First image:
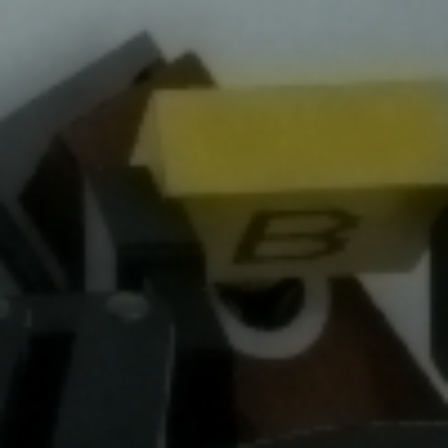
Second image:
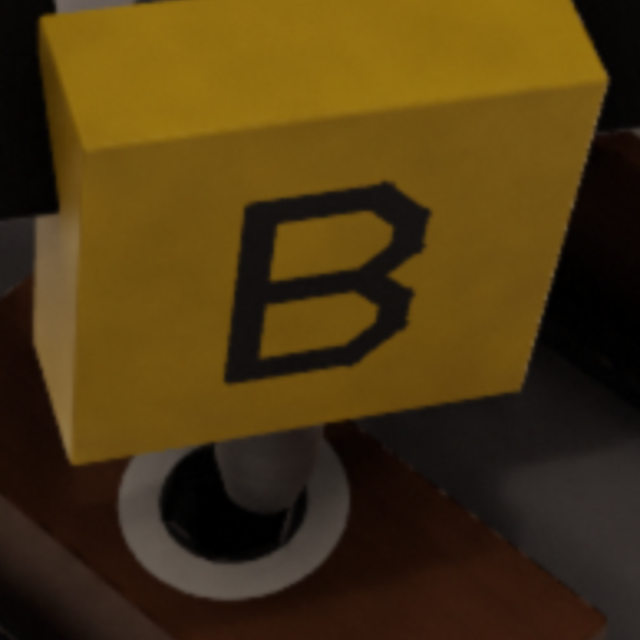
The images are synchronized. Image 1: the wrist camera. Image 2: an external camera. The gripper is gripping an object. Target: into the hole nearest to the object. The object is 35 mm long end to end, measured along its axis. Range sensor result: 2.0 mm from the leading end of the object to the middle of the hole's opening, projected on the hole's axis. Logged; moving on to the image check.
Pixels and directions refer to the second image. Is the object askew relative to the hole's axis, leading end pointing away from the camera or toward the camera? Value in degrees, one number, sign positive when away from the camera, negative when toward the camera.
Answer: -2

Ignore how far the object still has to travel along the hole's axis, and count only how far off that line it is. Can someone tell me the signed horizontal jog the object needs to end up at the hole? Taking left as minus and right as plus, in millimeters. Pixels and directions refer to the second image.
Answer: -2 mm

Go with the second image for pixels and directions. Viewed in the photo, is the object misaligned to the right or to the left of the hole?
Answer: Right

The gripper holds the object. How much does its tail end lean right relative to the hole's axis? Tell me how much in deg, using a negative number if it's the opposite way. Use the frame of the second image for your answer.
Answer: 8
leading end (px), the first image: (248, 267)
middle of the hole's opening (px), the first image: (260, 283)
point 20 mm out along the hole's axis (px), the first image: (326, 210)
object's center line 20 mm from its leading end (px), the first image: (282, 196)
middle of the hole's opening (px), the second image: (233, 500)
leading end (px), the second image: (261, 485)
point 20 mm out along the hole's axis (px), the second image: (209, 292)
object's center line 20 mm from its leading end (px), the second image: (295, 258)
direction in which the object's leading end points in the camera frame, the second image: [-0.11, 0.53, 0.84]
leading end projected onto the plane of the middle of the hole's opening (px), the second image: (263, 504)
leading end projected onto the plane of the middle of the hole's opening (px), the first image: (242, 274)
